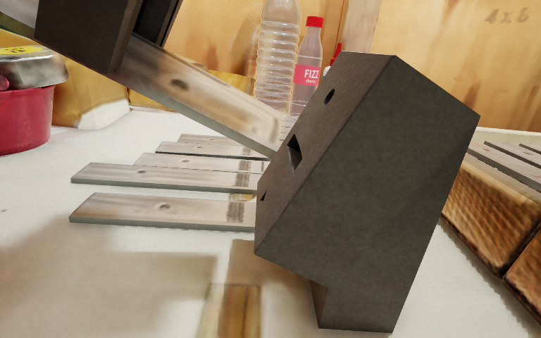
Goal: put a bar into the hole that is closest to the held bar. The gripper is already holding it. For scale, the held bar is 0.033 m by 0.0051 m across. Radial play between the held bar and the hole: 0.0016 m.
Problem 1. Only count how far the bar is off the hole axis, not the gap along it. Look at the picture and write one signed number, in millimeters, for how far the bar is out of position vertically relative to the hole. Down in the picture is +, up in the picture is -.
-3.2 mm
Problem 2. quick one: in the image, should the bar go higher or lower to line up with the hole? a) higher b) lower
b
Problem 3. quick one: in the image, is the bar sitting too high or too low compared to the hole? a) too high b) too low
a
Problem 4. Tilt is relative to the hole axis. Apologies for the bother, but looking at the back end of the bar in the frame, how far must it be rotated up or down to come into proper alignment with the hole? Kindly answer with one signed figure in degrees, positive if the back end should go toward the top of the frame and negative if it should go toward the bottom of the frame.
+2°
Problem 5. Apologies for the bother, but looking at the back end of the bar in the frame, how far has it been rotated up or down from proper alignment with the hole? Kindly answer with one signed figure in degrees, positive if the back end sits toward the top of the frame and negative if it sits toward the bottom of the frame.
-2°
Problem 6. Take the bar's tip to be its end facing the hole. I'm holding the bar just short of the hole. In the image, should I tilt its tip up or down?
Down
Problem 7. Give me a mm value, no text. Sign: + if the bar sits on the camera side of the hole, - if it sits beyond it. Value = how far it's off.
-3.8
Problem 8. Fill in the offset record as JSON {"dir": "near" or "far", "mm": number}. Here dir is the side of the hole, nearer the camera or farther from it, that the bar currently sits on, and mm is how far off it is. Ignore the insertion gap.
{"dir": "far", "mm": 3.8}
